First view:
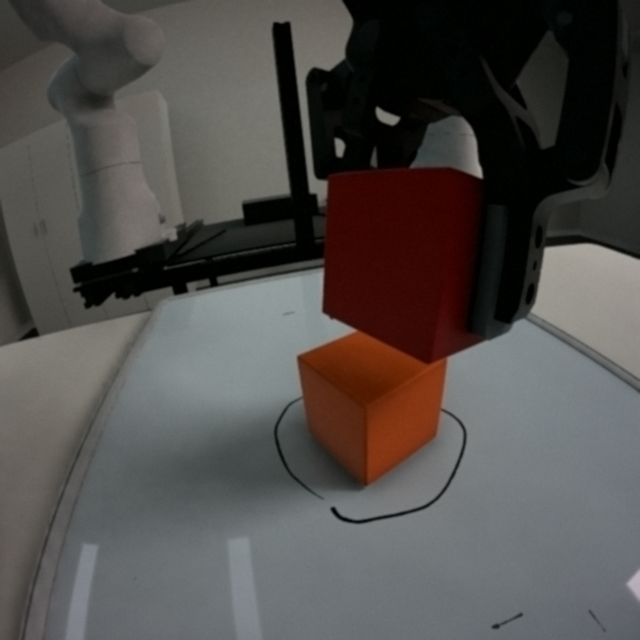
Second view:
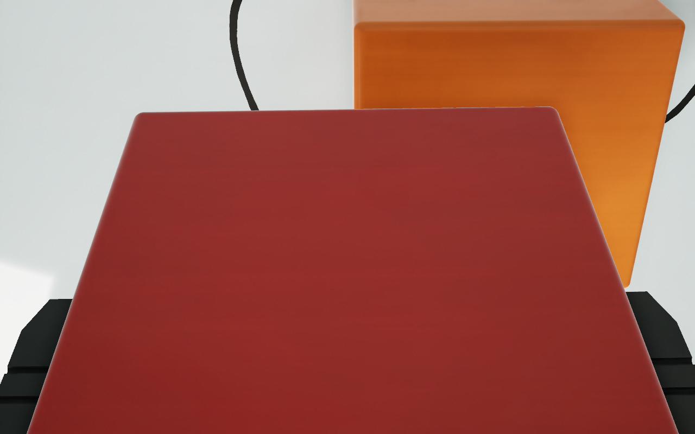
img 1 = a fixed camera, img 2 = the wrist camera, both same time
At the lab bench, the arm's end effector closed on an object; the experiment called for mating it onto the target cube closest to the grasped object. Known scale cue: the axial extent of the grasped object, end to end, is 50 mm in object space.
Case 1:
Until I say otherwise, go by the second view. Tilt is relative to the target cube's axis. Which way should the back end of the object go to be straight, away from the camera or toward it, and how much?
Toward the camera, 10.1 degrees.

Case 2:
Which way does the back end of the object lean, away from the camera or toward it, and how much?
Away from the camera, 10.1 degrees.

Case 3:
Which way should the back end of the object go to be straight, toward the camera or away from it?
Toward the camera, by 10.1°.

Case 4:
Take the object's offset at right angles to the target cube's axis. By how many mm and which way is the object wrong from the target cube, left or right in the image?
25 mm left

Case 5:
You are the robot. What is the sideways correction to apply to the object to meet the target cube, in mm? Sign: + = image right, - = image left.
+25 mm
